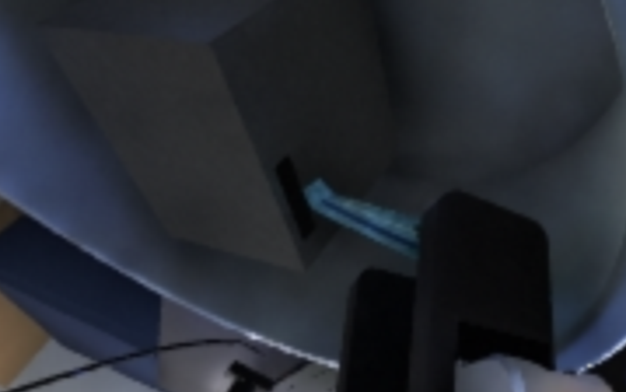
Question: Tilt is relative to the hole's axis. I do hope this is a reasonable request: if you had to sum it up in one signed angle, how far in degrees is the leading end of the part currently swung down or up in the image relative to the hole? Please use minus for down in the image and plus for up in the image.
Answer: +9.7°
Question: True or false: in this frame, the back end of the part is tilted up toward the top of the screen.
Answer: False
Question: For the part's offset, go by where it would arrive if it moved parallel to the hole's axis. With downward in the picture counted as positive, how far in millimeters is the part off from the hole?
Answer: -2.0 mm
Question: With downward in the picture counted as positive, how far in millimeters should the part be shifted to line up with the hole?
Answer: +2.0 mm
